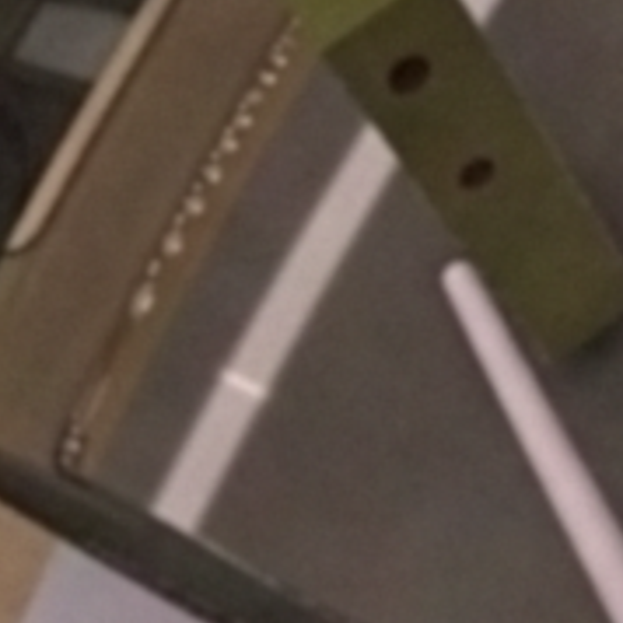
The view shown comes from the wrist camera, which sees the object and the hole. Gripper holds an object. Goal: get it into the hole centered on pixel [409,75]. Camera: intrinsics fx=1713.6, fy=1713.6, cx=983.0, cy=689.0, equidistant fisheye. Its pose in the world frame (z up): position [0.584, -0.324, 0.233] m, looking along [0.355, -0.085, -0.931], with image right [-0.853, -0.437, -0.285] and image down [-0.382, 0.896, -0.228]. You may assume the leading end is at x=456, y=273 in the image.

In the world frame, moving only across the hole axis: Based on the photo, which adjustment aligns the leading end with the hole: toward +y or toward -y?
-y
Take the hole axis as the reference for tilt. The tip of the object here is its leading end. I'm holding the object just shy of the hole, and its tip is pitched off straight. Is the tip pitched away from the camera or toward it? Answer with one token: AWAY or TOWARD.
AWAY
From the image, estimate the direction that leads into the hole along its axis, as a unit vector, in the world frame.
[0.89, -0.45, 0.00]
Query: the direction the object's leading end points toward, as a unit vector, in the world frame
[0.87, -0.46, -0.17]
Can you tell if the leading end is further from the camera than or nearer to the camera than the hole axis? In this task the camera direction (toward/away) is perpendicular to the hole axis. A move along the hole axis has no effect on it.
further
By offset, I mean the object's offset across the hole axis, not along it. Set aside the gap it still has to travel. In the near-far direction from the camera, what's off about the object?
It's too far from the camera.
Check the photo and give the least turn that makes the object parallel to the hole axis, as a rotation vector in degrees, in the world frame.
[-4, -9, 1]
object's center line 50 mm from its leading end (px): x=594, y=532
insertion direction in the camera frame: [-0.57, -0.74, 0.36]
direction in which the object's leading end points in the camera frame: [-0.49, -0.71, 0.51]
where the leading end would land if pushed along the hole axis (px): x=365, y=131
